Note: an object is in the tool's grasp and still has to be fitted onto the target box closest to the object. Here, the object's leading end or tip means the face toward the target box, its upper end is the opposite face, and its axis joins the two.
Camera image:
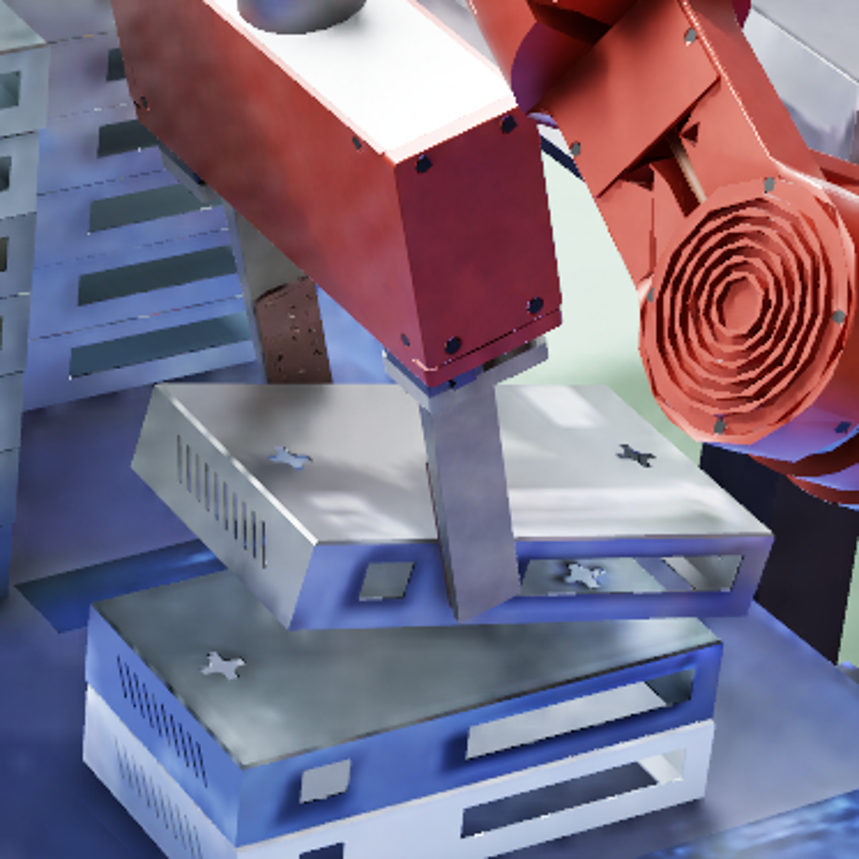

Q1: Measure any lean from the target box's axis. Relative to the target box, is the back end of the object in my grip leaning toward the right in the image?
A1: Yes

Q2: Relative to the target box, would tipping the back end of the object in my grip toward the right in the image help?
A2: No

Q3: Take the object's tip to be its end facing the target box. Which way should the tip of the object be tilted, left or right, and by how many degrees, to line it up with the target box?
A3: Right, 11 degrees

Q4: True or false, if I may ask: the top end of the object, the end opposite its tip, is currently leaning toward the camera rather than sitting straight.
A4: False

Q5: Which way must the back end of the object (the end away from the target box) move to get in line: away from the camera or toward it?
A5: Toward it

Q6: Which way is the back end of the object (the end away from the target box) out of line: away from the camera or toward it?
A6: Away from the camera

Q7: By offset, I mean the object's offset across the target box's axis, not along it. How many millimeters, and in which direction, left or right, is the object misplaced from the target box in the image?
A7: 7.2 mm, right

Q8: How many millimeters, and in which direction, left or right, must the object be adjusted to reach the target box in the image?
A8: 7.2 mm, left

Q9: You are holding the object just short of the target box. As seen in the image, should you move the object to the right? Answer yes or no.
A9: No
